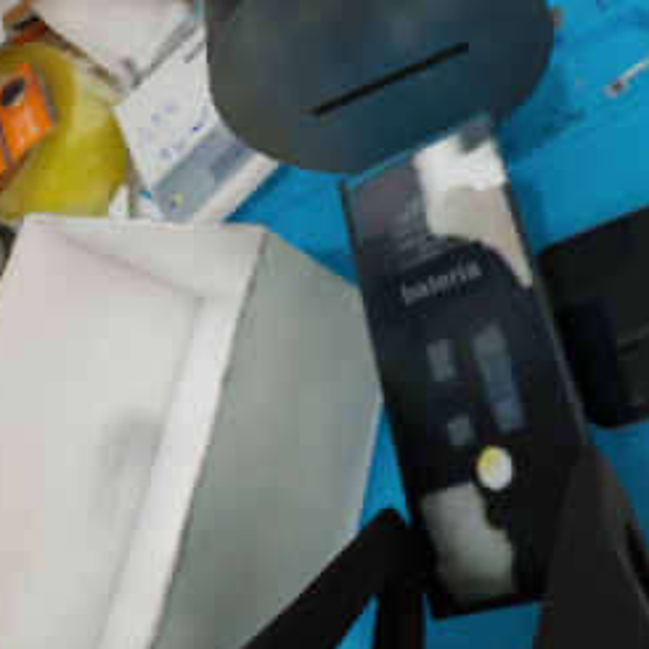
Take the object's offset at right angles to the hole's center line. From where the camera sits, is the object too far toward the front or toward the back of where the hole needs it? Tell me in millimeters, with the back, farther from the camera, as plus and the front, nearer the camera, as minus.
+4.7 mm
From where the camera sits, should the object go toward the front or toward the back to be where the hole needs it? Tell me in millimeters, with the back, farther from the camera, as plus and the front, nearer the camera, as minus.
-4.7 mm
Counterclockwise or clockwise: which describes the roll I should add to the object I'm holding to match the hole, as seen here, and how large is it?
Clockwise, 9°.
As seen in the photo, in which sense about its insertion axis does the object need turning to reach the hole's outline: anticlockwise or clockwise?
clockwise
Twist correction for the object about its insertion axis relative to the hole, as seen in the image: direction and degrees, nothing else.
clockwise 9°
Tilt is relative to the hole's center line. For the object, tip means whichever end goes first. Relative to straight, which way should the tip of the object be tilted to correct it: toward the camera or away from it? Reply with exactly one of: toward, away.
away
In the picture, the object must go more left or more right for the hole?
More left
